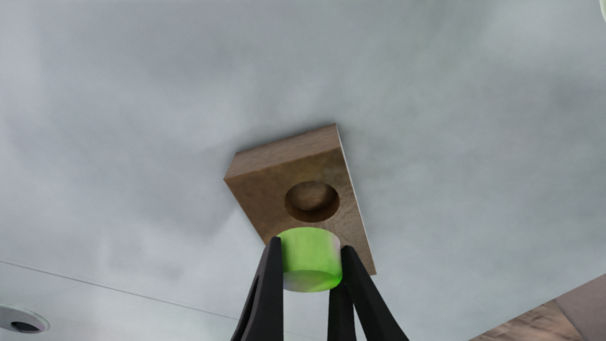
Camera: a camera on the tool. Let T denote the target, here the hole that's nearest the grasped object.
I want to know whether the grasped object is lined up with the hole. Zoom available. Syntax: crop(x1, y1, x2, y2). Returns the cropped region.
crop(260, 140, 430, 310)
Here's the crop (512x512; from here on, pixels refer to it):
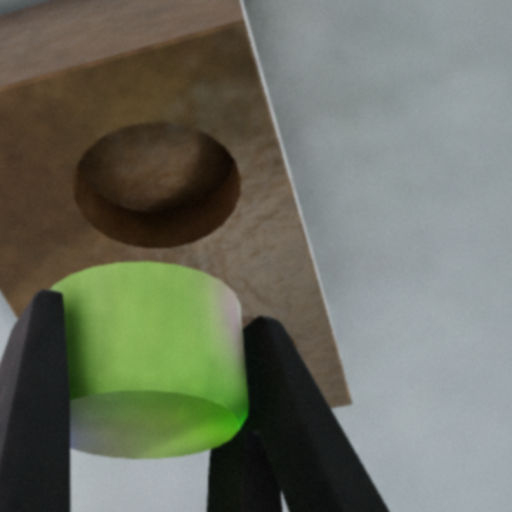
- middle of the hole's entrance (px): (156, 189)
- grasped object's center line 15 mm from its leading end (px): (140, 413)
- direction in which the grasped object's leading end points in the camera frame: [0.01, -0.73, 0.68]
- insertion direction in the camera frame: [0.02, -0.56, 0.83]
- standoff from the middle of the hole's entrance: 0.0281 m
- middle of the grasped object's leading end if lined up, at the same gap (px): (158, 312)
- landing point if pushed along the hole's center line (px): (141, 188)
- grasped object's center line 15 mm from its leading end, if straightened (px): (139, 401)
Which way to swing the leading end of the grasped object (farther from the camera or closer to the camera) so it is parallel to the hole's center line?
farther
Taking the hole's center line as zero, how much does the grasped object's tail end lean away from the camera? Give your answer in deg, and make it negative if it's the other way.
13
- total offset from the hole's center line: 0.0028 m
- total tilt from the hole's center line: 13 degrees
